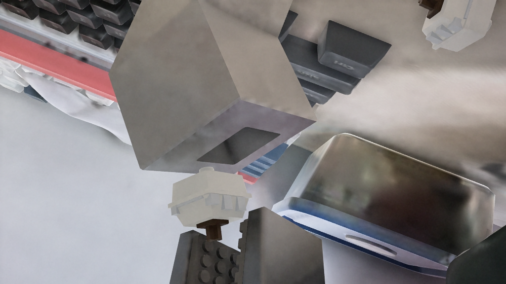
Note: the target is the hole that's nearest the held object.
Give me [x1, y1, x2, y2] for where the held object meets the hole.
[60, 10, 310, 260]
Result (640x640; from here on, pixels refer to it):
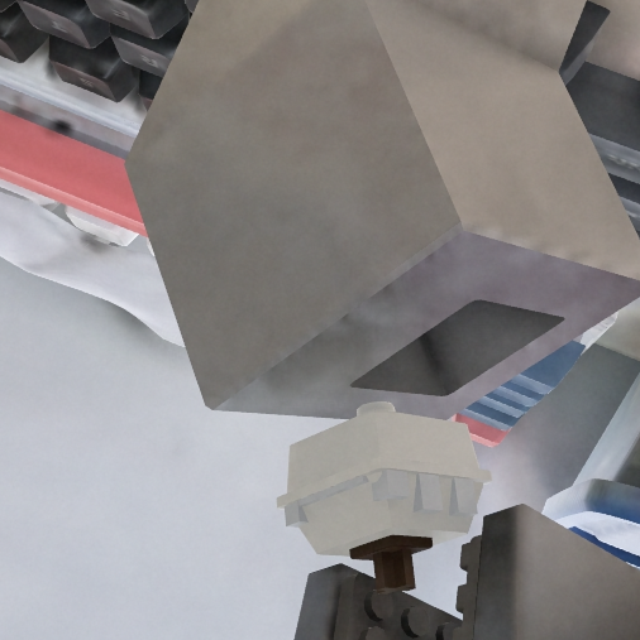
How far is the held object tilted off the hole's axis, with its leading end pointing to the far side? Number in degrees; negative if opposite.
-1
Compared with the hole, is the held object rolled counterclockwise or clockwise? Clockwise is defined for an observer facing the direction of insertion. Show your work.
Across its leading end, its midline runs from (361, 404) to (389, 408)
Matched to the hole, that would run from (363, 403) to (387, 409)
So it's rolled about 7° counterclockwise
=> Counterclockwise
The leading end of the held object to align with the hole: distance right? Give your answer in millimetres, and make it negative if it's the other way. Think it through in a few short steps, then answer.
Leading end at (375, 406), hole at (459, 351)
Gap along the axis ≈ 2.2 mm
Pushed straight in, it lands at (367, 386)
Its miss has a component of 98.5 px left
Scale that way ≈ 10.05 px/mm
Offset = 98.5 / 10.05 = 9.8 mm
=> 9.8
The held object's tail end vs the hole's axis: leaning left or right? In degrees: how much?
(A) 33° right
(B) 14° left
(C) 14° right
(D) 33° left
B
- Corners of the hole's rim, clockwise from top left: (345, 386), (475, 298), (568, 318), (446, 396)
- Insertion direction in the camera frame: [-0.37, -0.86, 0.34]
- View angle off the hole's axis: 70°
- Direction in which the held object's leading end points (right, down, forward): [-0.14, -0.93, 0.33]
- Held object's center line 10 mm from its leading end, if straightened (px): (410, 497)
